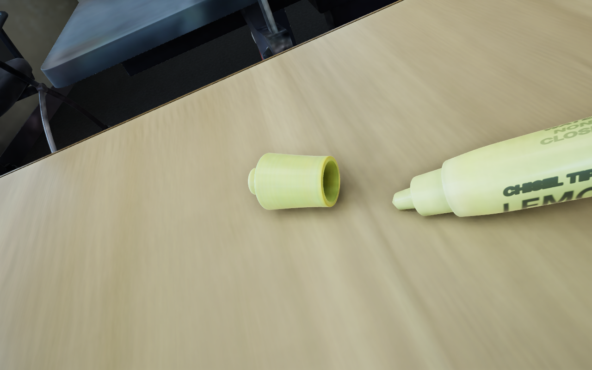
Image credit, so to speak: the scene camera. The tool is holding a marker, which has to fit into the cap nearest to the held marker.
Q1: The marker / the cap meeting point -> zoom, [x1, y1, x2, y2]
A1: [230, 80, 480, 330]
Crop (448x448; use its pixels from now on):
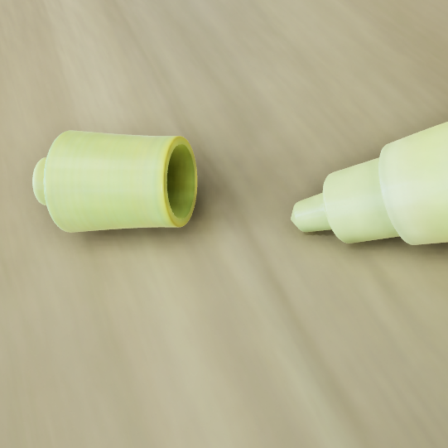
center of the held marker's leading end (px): x=290, y=219
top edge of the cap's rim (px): x=181, y=144
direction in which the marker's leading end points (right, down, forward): [-0.75, 0.23, 0.62]
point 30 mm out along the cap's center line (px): x=362, y=181
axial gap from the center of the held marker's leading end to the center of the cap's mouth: 17 mm
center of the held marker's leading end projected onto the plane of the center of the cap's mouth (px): x=193, y=217
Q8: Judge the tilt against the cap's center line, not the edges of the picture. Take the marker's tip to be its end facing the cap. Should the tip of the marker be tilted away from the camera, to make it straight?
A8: No
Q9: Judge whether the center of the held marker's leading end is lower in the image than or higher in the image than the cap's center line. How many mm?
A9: lower, 6 mm
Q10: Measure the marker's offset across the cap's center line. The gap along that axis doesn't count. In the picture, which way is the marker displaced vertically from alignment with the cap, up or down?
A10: Down
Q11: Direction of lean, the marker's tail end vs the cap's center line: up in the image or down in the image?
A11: up
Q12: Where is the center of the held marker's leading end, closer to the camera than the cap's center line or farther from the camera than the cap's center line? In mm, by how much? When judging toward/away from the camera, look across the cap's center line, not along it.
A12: farther, 6 mm
